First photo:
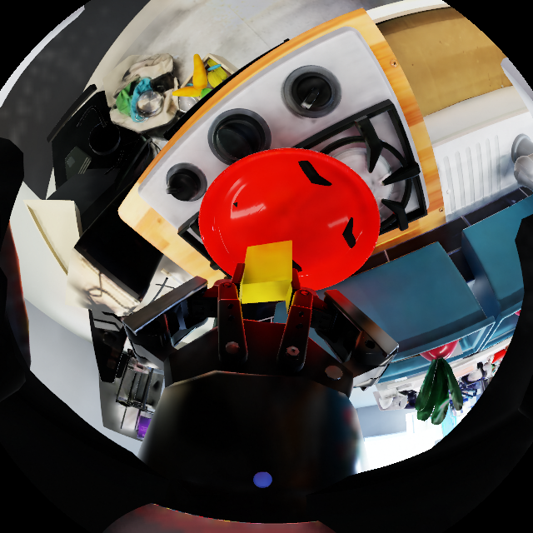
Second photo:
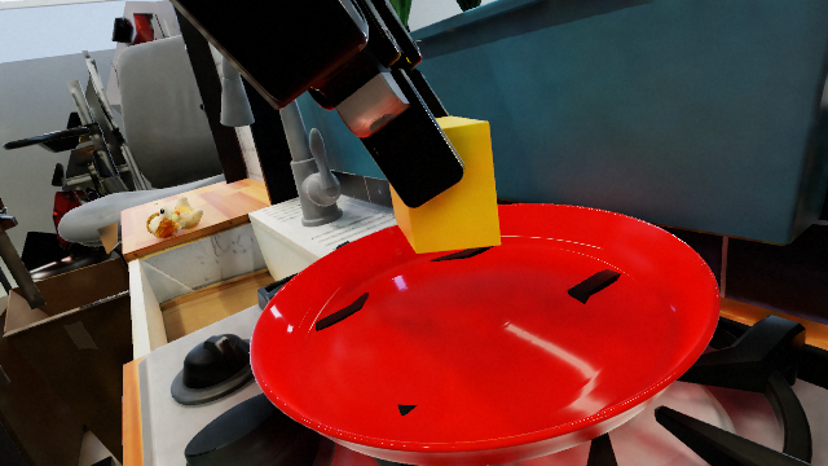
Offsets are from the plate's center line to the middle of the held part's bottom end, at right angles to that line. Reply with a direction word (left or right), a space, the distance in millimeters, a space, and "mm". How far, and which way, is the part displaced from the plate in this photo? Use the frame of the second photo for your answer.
left 5 mm
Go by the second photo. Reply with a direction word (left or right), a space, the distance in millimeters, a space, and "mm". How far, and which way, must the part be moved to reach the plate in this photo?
right 5 mm
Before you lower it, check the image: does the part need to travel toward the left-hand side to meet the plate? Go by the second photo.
No
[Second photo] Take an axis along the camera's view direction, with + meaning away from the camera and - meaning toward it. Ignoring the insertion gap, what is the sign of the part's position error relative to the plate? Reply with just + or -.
-
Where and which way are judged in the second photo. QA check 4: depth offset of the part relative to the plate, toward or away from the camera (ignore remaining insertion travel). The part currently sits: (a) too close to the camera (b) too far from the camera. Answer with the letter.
a
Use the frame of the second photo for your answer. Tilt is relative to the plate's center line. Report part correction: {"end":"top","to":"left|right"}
{"end":"top","to":"left"}
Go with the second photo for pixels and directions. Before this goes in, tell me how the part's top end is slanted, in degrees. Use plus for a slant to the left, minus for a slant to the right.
-2°
